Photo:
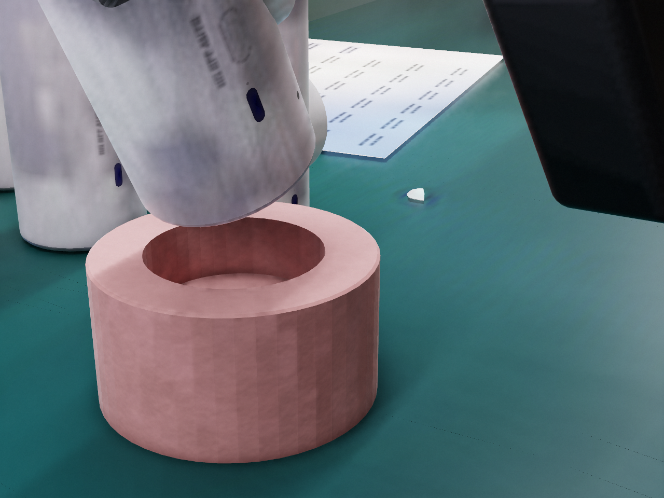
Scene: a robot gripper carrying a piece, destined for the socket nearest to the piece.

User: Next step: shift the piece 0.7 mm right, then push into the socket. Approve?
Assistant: Not yet. Tilt the piece's upper end 17° right and 18° away from the camera, pivoting on its lower end. Then make that move, and guide it straight in.
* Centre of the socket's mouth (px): [234, 250]
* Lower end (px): [228, 166]
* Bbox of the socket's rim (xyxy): [141, 217, 325, 289]
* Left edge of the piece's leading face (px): [141, 191]
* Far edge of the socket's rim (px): [233, 217]
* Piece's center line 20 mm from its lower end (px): [201, 104]
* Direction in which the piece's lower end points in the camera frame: [0.26, 0.71, 0.65]
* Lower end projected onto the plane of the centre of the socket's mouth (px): [231, 250]
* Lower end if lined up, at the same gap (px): [231, 166]
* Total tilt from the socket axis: 25°
